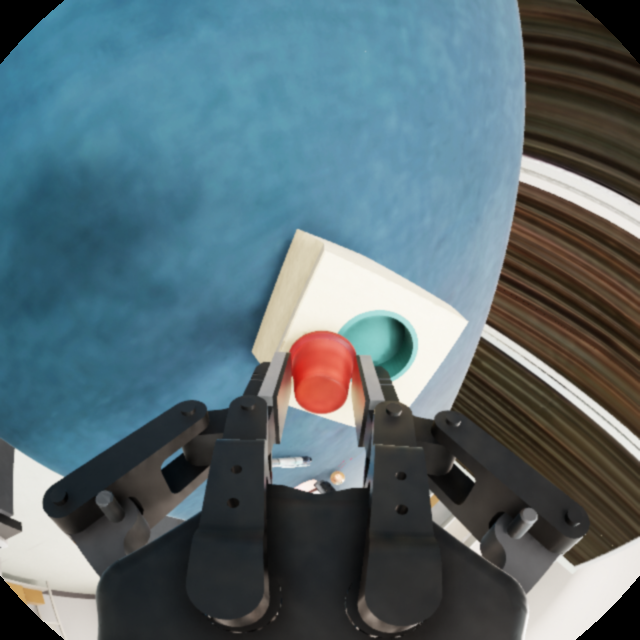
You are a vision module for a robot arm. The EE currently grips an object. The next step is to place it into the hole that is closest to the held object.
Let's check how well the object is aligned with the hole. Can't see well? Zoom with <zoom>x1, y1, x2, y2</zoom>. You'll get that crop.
<zoom>170, 210, 460, 500</zoom>
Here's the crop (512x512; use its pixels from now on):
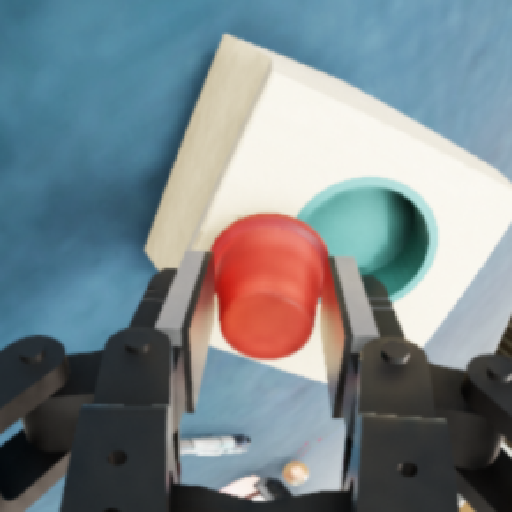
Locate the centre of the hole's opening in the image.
[363, 249]
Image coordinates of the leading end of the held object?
[269, 267]
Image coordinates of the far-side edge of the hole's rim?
[369, 303]
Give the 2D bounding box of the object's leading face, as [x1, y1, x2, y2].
[207, 212, 330, 314]
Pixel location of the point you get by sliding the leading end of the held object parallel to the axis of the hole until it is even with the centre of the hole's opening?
[269, 263]
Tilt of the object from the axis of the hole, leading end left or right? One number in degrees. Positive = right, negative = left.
1
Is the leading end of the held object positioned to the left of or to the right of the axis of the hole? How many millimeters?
left, 26.5 mm
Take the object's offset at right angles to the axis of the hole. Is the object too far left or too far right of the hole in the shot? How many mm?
Left, 26.5 mm
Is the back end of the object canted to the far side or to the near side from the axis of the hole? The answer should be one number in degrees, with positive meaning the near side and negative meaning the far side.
-1
